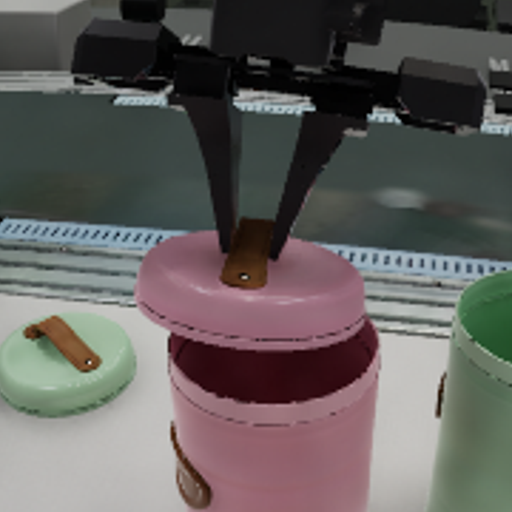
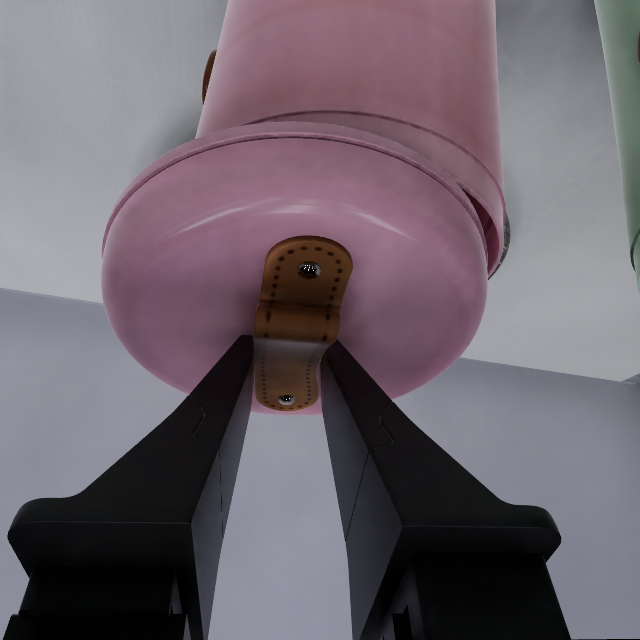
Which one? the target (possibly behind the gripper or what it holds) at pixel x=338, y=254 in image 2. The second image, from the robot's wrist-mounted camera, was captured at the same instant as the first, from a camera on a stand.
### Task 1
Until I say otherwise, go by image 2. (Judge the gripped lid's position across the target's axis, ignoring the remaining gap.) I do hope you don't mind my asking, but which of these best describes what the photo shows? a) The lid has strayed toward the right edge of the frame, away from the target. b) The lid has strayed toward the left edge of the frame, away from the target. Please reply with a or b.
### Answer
b
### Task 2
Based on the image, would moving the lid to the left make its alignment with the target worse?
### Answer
Yes
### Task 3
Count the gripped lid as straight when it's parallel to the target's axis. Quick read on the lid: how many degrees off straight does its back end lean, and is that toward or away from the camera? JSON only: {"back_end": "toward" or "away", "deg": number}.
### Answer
{"back_end": "toward", "deg": 12.7}
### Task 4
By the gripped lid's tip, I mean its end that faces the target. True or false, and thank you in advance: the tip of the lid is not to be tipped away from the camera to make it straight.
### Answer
True
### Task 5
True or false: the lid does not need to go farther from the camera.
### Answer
False
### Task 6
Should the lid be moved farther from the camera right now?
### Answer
Yes
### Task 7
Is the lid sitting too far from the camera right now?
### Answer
No
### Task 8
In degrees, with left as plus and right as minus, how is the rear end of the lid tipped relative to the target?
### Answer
-5.3°
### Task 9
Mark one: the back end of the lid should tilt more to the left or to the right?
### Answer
left
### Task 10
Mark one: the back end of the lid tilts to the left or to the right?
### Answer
right
